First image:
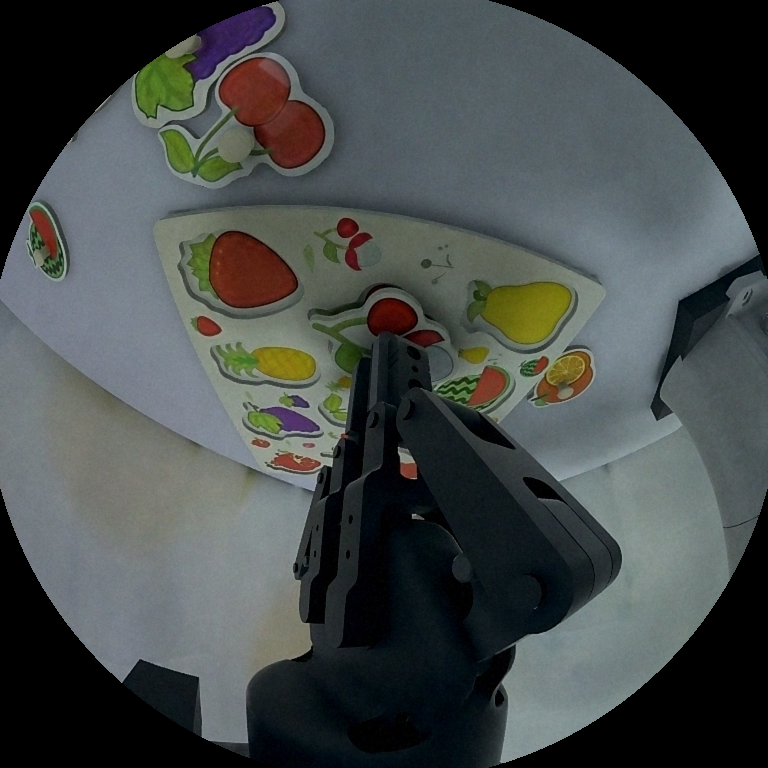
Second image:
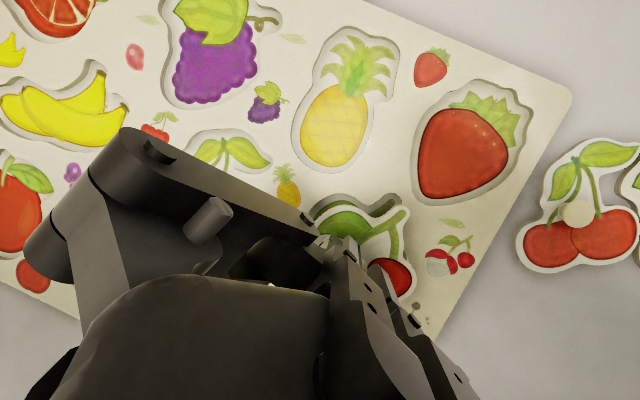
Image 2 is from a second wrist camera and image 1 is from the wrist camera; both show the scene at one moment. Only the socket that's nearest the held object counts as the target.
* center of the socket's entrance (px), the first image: (383, 340)
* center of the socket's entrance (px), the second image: (341, 250)
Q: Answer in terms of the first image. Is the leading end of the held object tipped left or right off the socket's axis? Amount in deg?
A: 0 deg
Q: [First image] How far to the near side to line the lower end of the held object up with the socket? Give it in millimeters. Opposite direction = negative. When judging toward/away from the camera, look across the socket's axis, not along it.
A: -3.5
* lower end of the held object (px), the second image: (346, 262)
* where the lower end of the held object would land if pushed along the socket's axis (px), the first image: (388, 335)
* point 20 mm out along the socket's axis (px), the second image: (340, 264)
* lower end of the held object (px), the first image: (389, 347)
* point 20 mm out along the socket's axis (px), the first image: (383, 370)
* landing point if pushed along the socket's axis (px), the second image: (346, 257)
